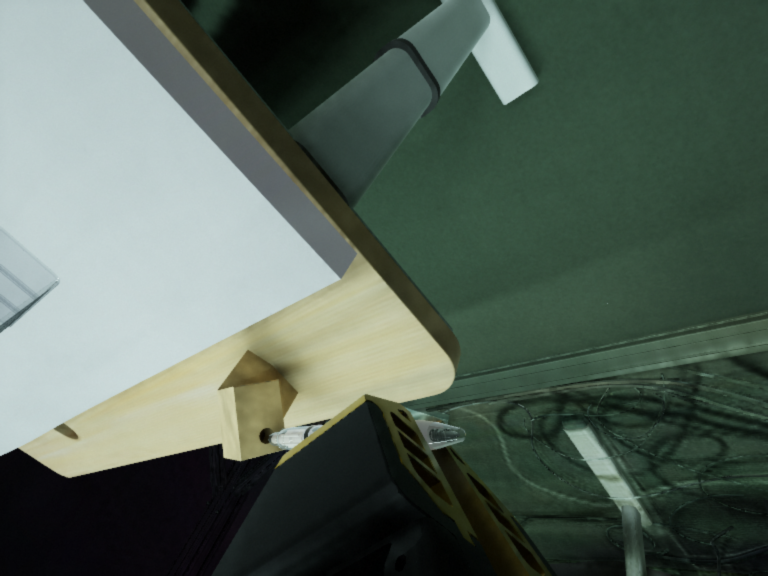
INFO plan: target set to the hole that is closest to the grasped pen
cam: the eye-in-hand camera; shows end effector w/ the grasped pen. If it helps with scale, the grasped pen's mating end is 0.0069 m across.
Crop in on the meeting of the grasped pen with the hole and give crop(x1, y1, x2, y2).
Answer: crop(220, 380, 320, 480)
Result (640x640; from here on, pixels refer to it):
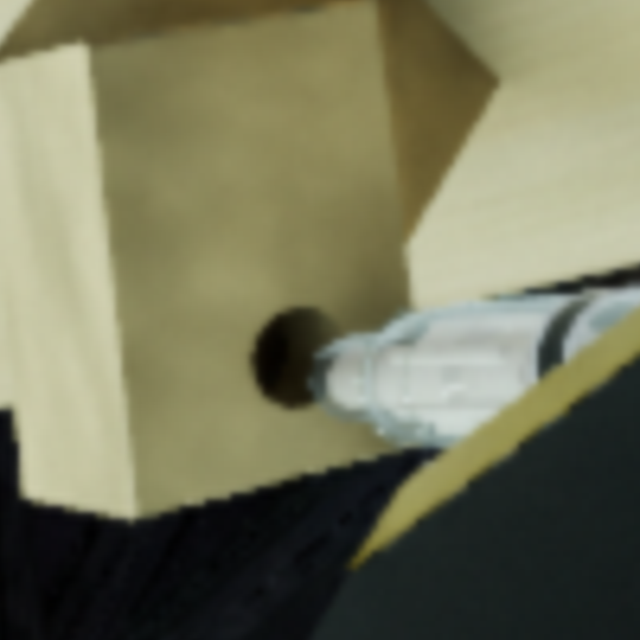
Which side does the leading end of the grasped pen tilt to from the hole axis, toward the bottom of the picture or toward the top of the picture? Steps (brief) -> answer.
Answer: Leading end at (345, 378)
30 mm back along its center line: (487, 374)
If it were straight, that would be at (487, 386)
The difference has a component of 12.6 px toward the top of the picture
At about 13.84 px/mm, that's 12.6 / 13.84 = 0.9 mm
Its tail end leans asin(0.9 / 30) = 2° that way, so its leading end points toward the bottom of the picture
So: Down
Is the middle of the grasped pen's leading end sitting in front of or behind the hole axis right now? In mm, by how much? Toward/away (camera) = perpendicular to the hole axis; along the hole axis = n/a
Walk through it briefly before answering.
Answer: Leading end at (345, 378), hole at (299, 357)
Gap along the axis ≈ 1.1 mm
Pushed straight in, it lands at (340, 377)
Its miss has a component of 43.9 px away from the viewer
Scale that way ≈ 11.28 px/mm
Offset = 43.9 / 11.28 = 3.9 mm
So: Behind, 3.9 mm
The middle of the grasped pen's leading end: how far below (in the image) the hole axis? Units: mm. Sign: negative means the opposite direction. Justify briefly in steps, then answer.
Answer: Leading end at (345, 378), hole at (299, 357)
Gap along the axis ≈ 1.1 mm
Pushed straight in, it lands at (340, 377)
Its miss has a component of 18.0 px toward the bottom of the picture
Scale that way ≈ 12.49 px/mm
Offset = 18.0 / 12.49 = 1.4 mm
So: 1.4
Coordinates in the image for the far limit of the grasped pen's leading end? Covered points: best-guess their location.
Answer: (382, 380)
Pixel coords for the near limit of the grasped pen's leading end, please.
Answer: (307, 376)
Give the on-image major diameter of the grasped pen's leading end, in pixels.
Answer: 84 px
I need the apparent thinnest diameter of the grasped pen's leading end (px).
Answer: 73 px
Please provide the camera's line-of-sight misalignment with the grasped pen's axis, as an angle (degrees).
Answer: 21 degrees
